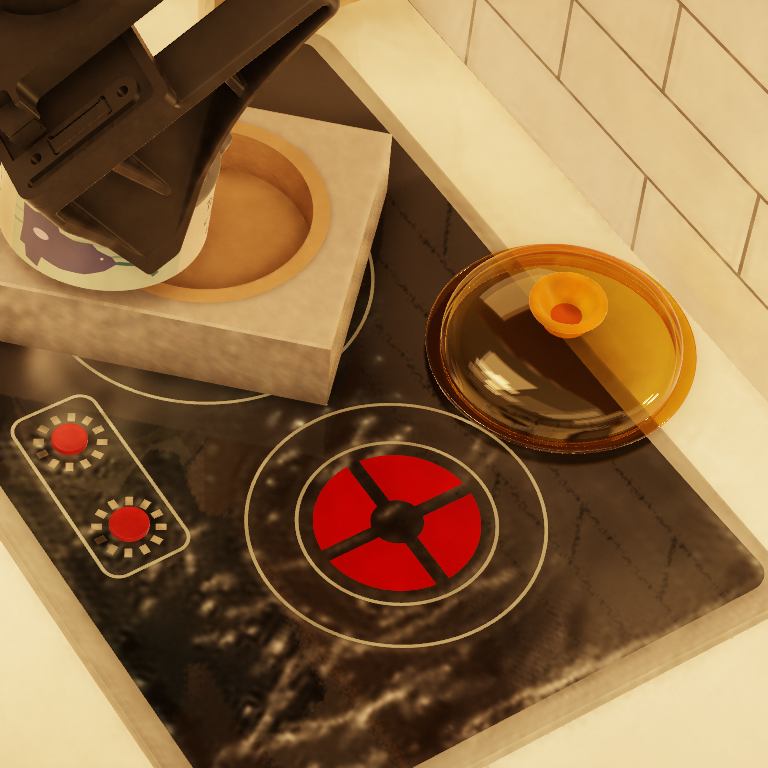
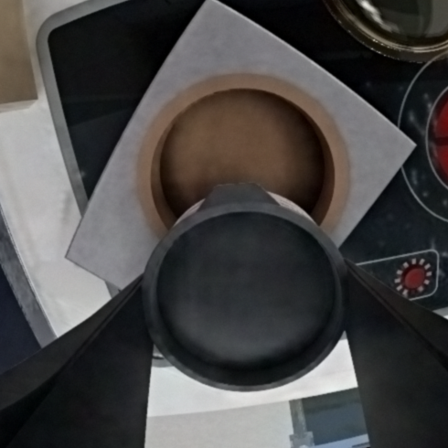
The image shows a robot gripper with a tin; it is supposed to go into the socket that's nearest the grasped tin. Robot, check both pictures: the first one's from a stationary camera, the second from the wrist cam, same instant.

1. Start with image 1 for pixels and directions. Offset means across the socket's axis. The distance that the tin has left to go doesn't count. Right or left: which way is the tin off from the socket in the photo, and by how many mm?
Left, 31.4 mm
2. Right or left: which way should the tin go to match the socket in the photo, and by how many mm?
Right, 31.4 mm
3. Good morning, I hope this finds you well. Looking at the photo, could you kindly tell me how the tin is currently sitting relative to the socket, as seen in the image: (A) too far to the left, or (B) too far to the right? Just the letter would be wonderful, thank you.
A
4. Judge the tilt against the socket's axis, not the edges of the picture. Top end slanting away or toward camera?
away
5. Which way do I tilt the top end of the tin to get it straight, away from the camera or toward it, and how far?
Toward the camera, 2.8 degrees
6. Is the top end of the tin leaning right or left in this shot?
Right.
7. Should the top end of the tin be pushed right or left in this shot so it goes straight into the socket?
Left.
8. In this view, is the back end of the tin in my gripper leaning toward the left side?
No
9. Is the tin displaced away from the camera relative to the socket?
No
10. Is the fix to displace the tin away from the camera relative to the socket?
Yes
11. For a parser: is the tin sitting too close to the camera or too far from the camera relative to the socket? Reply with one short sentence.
It is too close to the camera.
